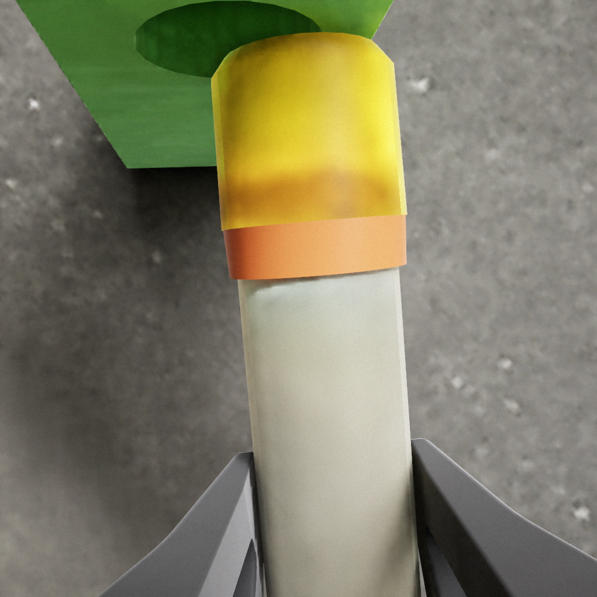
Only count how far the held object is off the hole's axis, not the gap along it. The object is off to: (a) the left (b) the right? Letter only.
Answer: b

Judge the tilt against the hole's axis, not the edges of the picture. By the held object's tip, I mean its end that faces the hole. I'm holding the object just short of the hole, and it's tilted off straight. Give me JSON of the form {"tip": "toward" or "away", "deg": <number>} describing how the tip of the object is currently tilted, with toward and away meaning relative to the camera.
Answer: {"tip": "toward", "deg": 6.0}

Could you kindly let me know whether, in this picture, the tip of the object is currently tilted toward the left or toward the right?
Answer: The tip is tilted toward the left.

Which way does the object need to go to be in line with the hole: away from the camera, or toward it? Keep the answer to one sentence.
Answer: It needs to go away from the camera.

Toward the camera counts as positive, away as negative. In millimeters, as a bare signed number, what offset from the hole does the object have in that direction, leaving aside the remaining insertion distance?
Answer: 4.4

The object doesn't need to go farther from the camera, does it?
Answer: Yes, it does.
